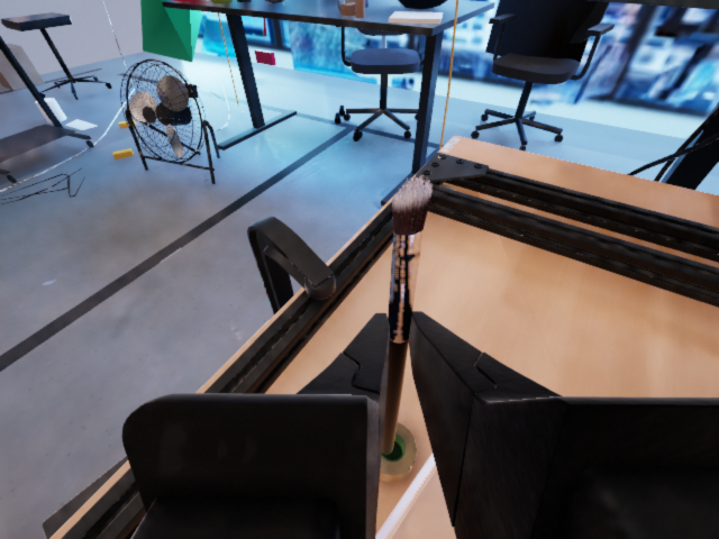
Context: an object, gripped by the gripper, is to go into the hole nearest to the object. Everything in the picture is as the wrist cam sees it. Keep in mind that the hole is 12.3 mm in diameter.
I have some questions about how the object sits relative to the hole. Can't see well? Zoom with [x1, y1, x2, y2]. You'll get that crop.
[330, 400, 450, 520]
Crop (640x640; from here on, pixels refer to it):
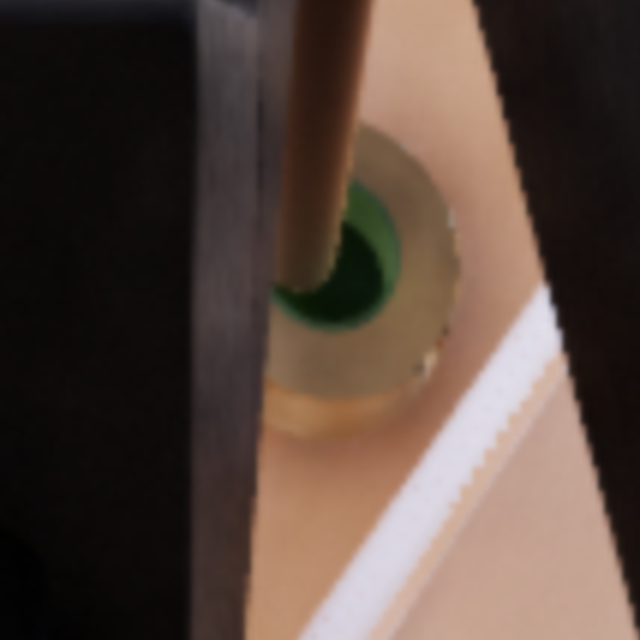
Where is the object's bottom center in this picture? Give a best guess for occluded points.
(298, 260)
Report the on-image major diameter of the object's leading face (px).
75 px
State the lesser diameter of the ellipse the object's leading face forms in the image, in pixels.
69 px
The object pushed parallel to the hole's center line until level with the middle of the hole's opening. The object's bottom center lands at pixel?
(297, 266)
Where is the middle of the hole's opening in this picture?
(327, 250)
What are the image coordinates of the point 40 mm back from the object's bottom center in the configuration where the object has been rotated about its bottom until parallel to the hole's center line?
(321, 102)
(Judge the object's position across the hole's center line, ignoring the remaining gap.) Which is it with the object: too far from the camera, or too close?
Too close to the camera, 2.0 mm.
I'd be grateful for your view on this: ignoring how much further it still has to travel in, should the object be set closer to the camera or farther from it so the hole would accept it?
farther
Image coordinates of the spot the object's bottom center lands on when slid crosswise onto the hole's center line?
(329, 244)
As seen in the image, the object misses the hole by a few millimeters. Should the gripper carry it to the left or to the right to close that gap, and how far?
To the right, 2.6 mm
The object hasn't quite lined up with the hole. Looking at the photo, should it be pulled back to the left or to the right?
It should be pulled back to the right.
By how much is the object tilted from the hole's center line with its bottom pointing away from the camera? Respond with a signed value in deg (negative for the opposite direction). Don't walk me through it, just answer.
-8
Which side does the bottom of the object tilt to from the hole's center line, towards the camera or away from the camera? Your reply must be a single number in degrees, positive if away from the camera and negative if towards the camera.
-8
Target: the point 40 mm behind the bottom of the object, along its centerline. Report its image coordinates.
(322, 28)
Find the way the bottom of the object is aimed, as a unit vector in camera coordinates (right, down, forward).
[0.00, 0.80, 0.61]
